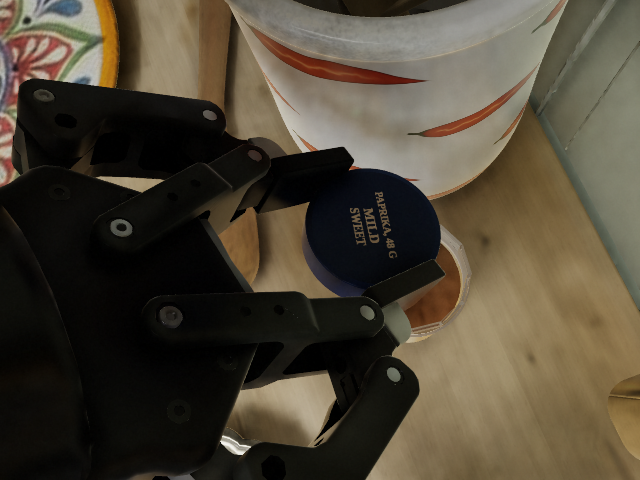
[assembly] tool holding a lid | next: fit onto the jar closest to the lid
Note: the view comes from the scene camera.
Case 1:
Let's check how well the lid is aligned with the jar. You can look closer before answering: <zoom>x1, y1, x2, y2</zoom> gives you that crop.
<zoom>160, 30, 530, 400</zoom>
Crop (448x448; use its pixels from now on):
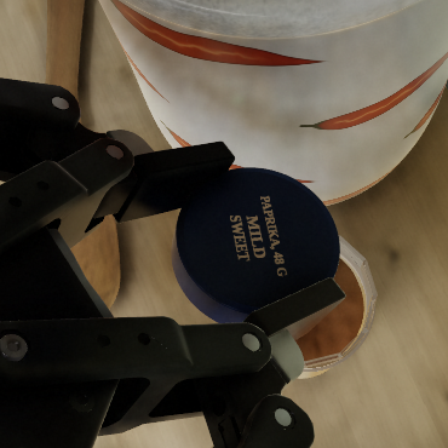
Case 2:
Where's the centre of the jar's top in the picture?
(305, 294)
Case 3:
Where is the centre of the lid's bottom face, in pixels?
(250, 256)
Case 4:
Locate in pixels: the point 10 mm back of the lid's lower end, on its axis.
(256, 240)
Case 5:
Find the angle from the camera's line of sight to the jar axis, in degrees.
10.3 deg
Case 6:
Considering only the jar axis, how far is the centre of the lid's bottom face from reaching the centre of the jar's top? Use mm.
Hard to tell from nearly end-on: probably 0 to 17 mm. A side view would settle it.
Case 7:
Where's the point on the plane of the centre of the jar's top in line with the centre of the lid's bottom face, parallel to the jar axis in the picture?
(252, 262)
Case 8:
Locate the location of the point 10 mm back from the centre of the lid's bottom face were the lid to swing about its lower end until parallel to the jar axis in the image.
(248, 248)
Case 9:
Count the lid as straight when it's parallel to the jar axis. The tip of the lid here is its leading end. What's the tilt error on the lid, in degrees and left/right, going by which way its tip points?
14.4° left
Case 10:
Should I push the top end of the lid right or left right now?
Left
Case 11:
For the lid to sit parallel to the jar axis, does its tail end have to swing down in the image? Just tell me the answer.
yes
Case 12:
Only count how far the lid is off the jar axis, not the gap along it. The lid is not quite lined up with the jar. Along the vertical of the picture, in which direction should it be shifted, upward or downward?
Downward
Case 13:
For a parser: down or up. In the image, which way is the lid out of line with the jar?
up
